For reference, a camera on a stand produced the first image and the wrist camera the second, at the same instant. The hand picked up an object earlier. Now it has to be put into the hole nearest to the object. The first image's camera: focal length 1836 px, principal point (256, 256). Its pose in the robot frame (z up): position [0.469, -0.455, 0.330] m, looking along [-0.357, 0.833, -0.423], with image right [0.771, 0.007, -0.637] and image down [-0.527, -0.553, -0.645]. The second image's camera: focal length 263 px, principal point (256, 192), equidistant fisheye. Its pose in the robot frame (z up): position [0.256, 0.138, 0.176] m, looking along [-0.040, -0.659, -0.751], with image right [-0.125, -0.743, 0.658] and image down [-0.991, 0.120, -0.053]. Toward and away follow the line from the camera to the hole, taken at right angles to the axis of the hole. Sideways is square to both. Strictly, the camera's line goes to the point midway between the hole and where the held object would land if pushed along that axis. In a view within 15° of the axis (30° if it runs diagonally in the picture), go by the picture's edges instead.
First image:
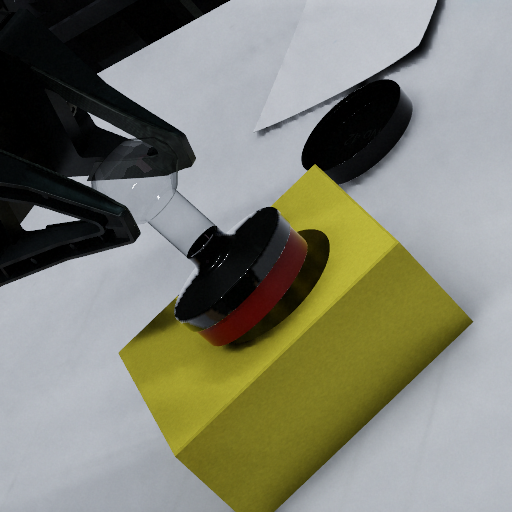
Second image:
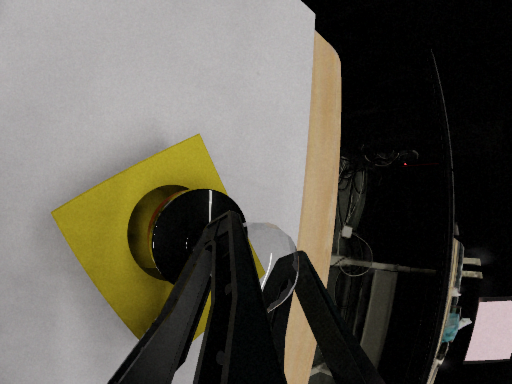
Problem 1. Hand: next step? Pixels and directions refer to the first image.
Swing the object's rear end 3° right and 8° closer to the camera, pivoting on its leading end. Shift the object 5.1 mm right and 6.2 mm farther from the camera. Then guide it straight in.
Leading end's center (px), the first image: (257, 291)
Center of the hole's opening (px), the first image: (271, 285)
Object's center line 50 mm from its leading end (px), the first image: (154, 199)
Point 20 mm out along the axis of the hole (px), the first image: (235, 249)
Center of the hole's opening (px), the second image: (174, 233)
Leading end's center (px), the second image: (191, 235)
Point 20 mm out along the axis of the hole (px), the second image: (191, 237)
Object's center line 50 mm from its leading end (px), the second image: (241, 262)
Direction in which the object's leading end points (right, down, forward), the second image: [-0.58, -0.07, 0.81]
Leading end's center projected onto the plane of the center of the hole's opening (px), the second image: (187, 234)
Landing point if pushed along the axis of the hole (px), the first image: (266, 301)

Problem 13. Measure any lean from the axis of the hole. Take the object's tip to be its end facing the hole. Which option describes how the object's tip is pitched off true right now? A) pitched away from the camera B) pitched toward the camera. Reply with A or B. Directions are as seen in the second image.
A
